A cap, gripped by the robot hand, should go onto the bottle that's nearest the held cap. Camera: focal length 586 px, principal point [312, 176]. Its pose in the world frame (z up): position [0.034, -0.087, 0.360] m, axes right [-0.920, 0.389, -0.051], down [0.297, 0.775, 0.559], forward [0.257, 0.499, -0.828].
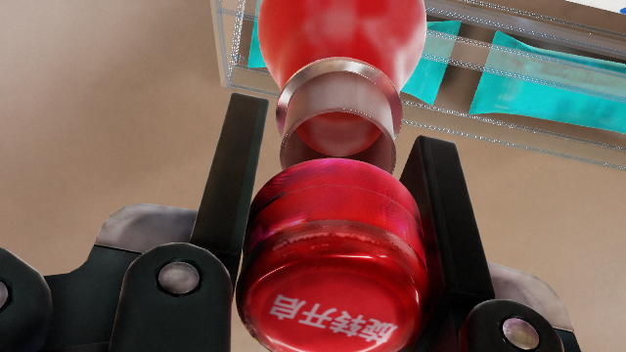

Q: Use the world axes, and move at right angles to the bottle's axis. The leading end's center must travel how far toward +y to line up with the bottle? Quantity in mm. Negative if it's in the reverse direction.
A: 3.0

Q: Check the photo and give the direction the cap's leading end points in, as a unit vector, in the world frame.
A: [-0.01, -0.09, -1.00]

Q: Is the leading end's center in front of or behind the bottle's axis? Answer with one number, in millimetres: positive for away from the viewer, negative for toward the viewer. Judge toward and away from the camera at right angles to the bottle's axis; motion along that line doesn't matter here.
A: -3.1

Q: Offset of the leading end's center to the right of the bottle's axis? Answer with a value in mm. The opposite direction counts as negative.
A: -0.4

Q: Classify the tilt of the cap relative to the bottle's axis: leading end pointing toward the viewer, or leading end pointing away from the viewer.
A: toward

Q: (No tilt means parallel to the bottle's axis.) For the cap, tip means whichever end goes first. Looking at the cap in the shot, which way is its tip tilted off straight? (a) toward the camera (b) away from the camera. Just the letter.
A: a

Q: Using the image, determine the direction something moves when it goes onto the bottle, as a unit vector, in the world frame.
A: [0.00, 0.00, -1.00]
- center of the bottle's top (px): [337, 159]
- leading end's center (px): [333, 224]
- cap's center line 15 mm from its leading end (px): [333, 296]
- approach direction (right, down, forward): [0.05, -0.56, 0.83]
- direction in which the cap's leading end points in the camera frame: [0.03, -0.63, 0.78]
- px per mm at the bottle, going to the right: 4.9
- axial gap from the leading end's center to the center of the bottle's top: 24.7 mm
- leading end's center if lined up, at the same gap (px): [335, 238]
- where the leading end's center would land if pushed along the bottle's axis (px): [336, 146]
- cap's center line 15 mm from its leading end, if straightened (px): [331, 289]
